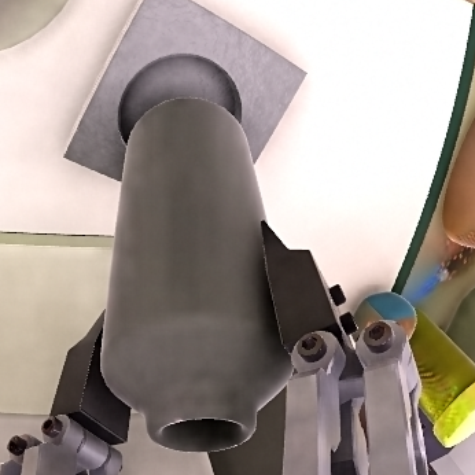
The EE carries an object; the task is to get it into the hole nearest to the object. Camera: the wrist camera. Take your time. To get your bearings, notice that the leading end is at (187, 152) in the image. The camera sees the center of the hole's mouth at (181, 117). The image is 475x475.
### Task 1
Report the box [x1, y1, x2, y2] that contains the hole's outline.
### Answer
[118, 54, 241, 176]
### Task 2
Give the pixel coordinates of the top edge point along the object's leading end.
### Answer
(187, 96)
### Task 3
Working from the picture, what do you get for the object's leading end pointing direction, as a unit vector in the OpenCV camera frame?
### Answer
[-0.02, -0.51, 0.86]
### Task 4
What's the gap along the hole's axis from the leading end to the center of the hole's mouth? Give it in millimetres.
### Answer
10 mm
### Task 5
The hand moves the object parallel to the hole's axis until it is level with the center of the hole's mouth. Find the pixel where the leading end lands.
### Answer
(183, 146)
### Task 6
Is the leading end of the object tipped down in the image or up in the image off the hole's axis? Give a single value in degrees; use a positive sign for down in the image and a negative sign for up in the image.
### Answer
-9
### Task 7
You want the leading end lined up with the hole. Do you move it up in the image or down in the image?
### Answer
up
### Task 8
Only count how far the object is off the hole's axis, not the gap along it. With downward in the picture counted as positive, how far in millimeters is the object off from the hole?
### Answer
+16 mm
